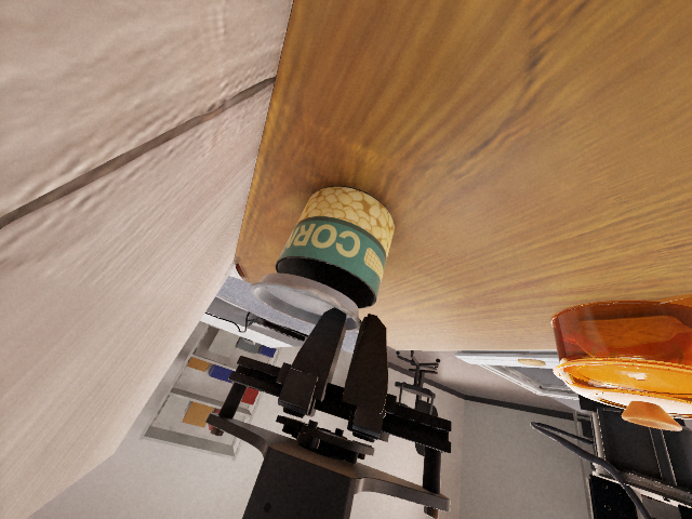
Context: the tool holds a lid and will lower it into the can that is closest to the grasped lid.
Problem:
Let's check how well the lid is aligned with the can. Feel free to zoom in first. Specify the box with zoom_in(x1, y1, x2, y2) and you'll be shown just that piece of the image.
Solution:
zoom_in(230, 170, 410, 350)
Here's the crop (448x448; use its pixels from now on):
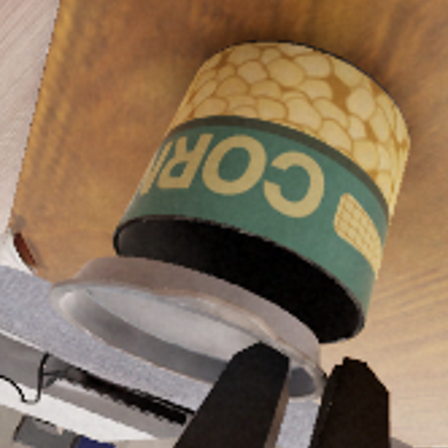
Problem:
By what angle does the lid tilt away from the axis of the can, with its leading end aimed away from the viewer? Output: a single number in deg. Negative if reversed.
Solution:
-1
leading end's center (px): [201, 317]
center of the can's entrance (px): [236, 289]
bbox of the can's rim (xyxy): [118, 218, 359, 343]
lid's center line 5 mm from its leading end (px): [193, 336]
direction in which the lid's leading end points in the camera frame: [0.28, -0.84, 0.46]
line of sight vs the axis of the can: 69°
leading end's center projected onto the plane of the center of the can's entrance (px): [215, 280]
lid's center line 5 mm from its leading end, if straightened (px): [193, 336]
